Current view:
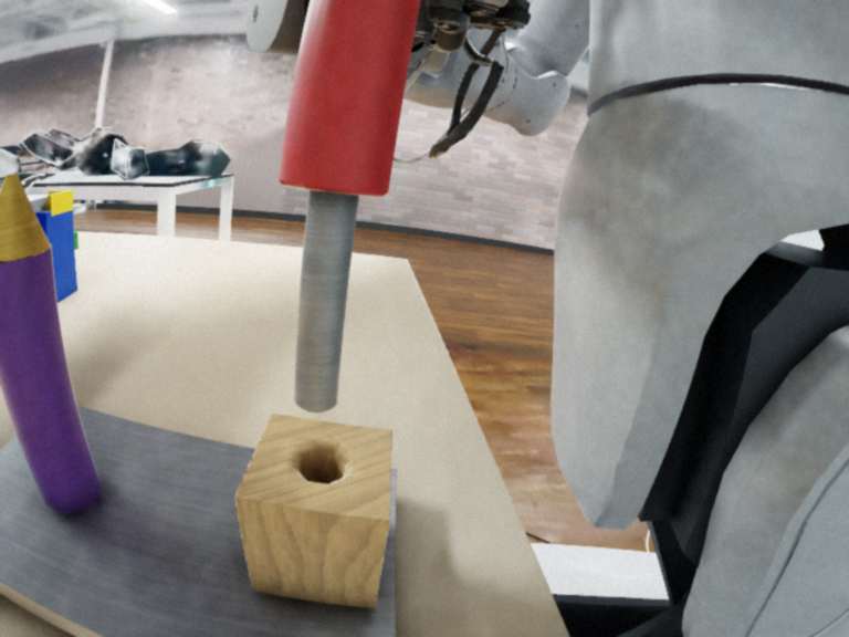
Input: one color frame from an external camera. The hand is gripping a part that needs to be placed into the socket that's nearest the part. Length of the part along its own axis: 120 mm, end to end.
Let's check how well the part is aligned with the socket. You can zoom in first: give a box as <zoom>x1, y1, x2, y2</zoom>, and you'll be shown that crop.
<zoom>150, 290, 460, 600</zoom>
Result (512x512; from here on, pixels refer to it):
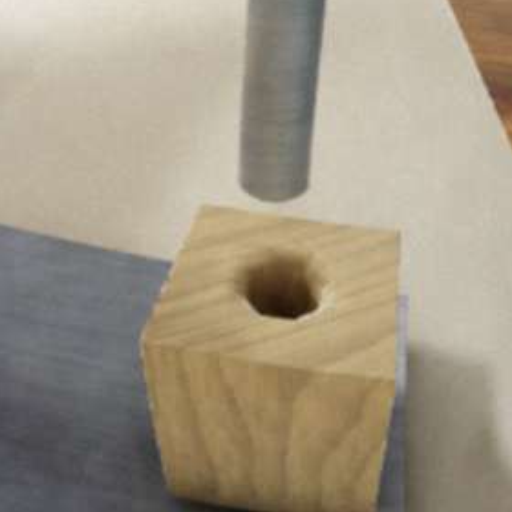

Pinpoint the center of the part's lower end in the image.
x=273, y=186

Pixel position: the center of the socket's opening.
x=283, y=281

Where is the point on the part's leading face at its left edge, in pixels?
x=237, y=183

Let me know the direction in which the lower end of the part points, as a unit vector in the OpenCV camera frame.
[-0.15, 0.94, 0.29]

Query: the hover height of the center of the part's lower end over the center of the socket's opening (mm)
14.9

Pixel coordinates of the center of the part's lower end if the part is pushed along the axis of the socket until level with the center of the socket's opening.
x=270, y=281

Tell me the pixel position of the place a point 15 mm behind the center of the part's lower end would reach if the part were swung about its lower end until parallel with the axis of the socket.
x=279, y=70

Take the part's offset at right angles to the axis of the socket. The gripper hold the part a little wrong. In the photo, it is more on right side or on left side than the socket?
Left side

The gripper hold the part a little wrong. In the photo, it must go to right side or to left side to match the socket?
Right side

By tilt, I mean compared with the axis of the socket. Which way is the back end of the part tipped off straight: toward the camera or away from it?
The back end is tipped away from the camera.

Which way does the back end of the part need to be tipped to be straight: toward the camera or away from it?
The back end needs to be tipped toward the camera.

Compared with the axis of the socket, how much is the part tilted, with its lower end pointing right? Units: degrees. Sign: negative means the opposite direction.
0
